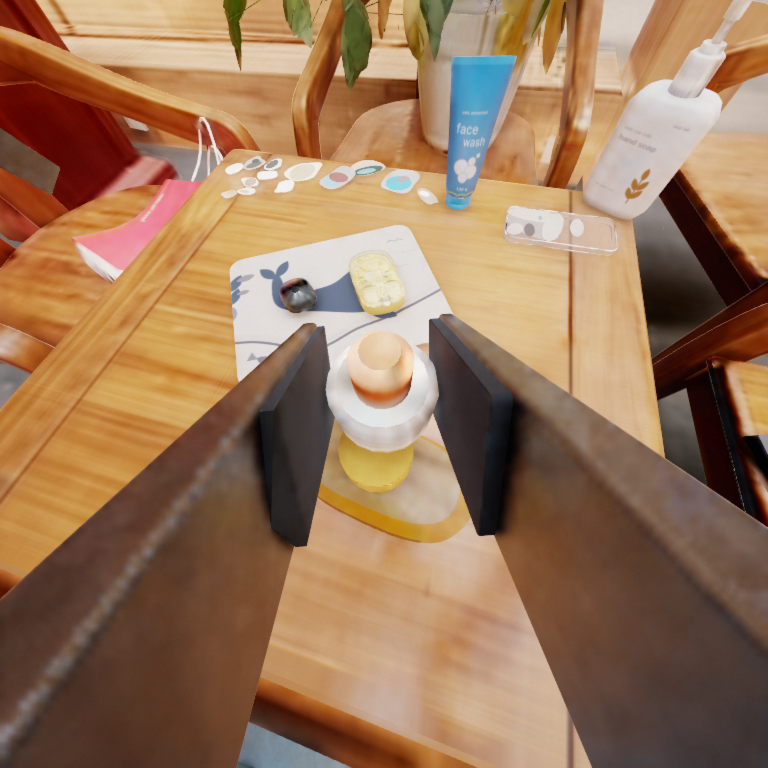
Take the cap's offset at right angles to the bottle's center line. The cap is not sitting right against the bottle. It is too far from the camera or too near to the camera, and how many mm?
Too far from the camera, by 11.4 mm.
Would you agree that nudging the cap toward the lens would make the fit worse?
No
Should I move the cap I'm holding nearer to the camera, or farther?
I should move it nearer.
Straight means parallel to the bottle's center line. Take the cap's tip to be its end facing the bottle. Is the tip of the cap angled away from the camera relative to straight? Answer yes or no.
yes
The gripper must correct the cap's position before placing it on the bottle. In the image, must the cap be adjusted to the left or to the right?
To the left
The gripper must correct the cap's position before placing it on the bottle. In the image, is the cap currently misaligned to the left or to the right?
To the right
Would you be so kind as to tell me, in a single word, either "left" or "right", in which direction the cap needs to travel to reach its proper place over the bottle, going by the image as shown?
left
